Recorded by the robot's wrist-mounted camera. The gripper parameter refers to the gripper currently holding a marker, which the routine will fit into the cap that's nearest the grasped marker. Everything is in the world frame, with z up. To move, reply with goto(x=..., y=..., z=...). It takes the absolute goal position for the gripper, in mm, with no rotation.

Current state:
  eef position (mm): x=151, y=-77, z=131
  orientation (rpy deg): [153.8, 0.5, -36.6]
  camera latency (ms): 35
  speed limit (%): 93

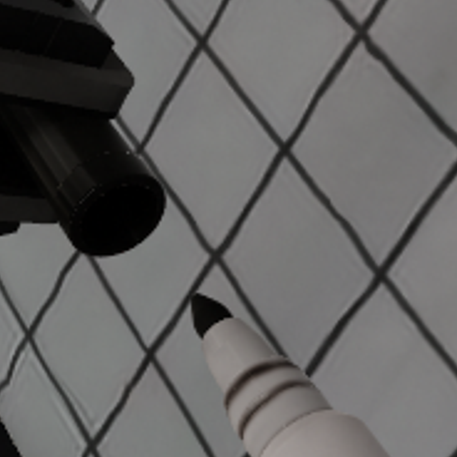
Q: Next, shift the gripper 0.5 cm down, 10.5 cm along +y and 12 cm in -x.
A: goto(x=31, y=28, z=126)
